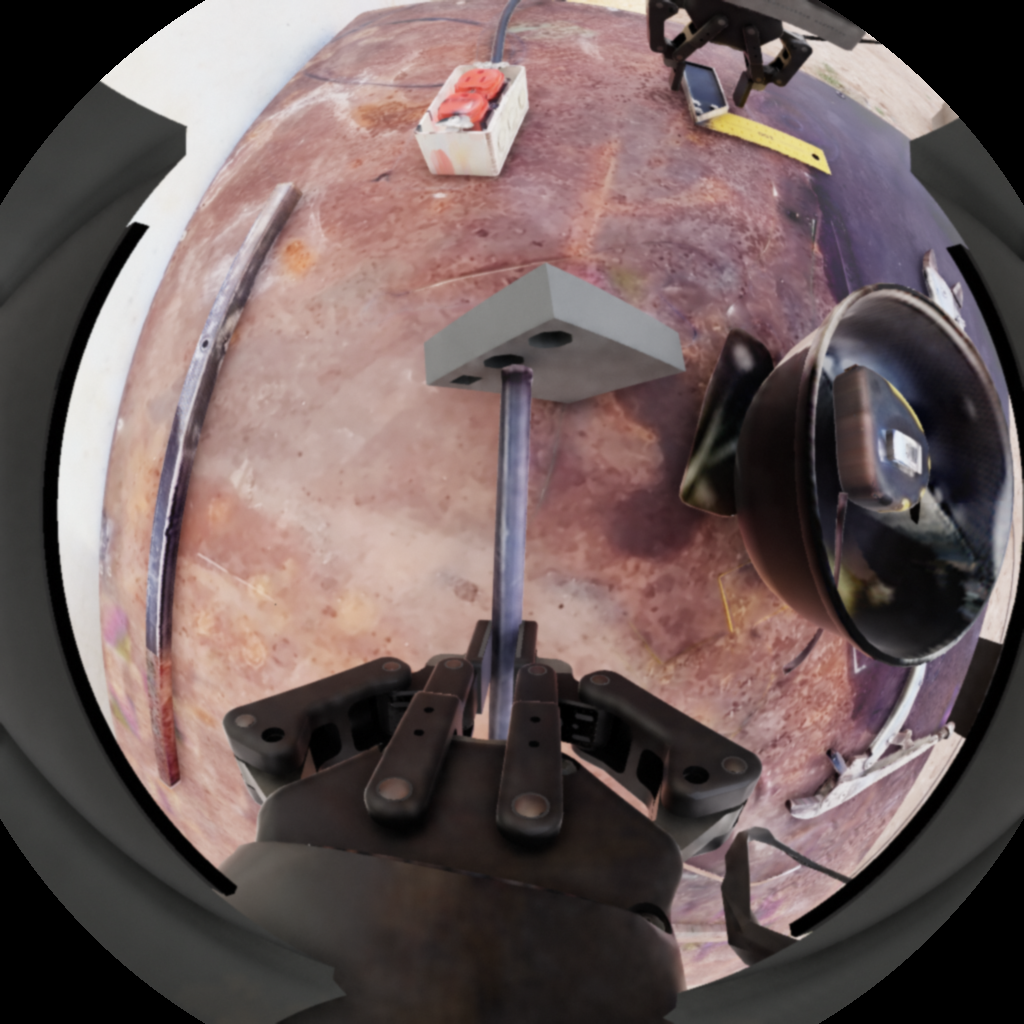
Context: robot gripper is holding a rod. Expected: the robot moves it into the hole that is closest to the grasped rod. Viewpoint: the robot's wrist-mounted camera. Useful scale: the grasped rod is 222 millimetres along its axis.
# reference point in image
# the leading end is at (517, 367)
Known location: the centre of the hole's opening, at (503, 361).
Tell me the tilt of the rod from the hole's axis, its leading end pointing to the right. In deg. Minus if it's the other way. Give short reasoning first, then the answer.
Leading end at (517, 367)
50 mm back along its center line: (512, 494)
If it were straight, that would be at (530, 493)
The difference has a component of 18.5 px to the left
At about 2.63 px/mm, that's 18.5 / 2.63 = 7.0 mm
Its tail end leans asin(7.0 / 50) = 8° that way, so its leading end points to the right
=> 8
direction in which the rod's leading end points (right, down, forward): [0.04, -1.00, -0.02]
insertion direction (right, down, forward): [-0.10, -0.99, -0.02]
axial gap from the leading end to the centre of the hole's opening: 2.9 mm
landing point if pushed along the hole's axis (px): (516, 361)
